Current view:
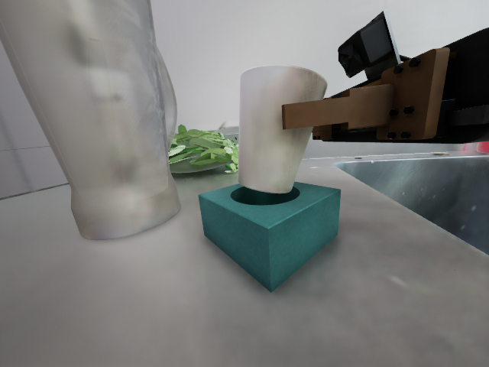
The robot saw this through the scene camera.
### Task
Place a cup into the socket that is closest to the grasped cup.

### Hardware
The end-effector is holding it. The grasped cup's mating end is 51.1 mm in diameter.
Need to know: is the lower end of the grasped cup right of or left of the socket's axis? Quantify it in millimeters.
0.0 mm

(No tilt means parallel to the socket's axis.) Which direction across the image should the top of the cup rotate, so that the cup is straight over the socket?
Left

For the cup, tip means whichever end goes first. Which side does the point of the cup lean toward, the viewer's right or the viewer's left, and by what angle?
The viewer's left, 13°

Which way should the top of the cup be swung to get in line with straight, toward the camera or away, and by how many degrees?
Toward the camera, 3°

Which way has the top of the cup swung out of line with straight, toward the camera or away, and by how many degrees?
Away from the camera, 3°

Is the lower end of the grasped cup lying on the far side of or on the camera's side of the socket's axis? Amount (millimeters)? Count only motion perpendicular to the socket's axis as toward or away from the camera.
Hard to tell from this view: probably between 9.0 mm to the camera's side and 2.0 mm to the far side. I'd look again from closer, or from another side.
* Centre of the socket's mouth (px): [264, 192]
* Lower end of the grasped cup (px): [264, 185]
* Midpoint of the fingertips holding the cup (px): [271, 123]
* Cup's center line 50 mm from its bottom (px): [275, 121]
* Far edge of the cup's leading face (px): [263, 180]
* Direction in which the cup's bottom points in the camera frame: [-0.14, 0.96, 0.23]
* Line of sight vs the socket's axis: 72°
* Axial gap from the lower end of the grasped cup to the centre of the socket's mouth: 5.9 mm
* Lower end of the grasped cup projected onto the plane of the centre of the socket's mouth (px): [264, 192]
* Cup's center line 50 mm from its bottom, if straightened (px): [260, 121]
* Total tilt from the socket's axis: 13°
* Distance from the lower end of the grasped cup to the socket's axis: 0.0 mm
